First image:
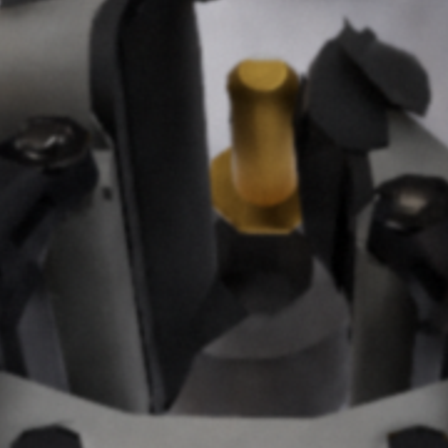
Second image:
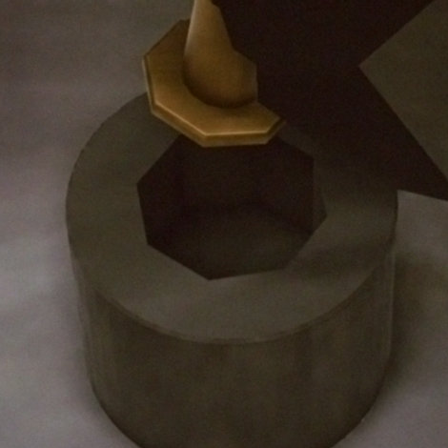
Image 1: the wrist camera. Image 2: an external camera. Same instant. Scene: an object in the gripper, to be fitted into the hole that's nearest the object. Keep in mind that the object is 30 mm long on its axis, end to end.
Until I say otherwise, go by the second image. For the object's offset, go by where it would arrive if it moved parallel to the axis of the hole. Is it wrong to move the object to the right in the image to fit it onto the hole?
No
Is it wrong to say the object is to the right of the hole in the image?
Yes
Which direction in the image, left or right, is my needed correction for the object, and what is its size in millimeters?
Right, 1 mm
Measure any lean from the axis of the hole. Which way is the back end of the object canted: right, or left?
It's canted right.
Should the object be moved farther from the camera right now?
No
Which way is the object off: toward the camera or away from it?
Away from the camera, 3 mm.
